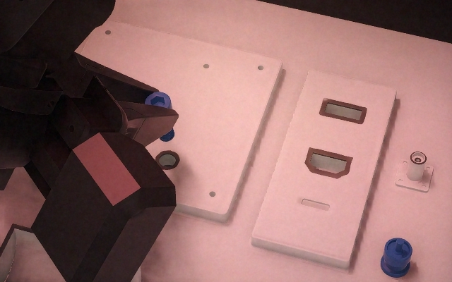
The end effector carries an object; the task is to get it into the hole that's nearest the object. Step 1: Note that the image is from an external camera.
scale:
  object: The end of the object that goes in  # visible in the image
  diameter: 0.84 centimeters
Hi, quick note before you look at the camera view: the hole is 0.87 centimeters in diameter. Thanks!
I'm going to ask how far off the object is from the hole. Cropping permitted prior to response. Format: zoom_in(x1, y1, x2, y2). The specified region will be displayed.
zoom_in(130, 100, 230, 200)
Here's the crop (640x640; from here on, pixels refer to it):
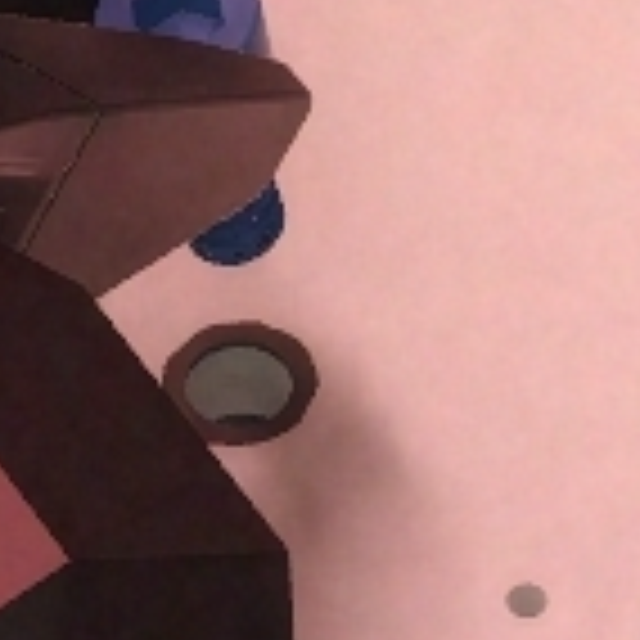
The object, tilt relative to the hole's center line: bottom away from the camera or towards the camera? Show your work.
Bottom at [234, 224]
20 mm back along its center line: [193, 76]
If it were straight, that would be at [227, 63]
The difference has a component of 9.9 px towards the camera
At about 9.94 px/mm, that's 9.9 / 9.94 = 1.0 mm
Its rear end leans asin(1.0 / 20) = 3° that way, so its bottom points away from the camera
Final answer: away
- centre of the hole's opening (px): [238, 383]
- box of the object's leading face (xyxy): [183, 181, 286, 267]
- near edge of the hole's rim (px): [240, 426]
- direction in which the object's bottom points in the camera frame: [0.12, 0.57, 0.81]
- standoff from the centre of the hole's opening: 19.9 mm
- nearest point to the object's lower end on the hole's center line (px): [231, 230]
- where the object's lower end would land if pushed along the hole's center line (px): [241, 376]
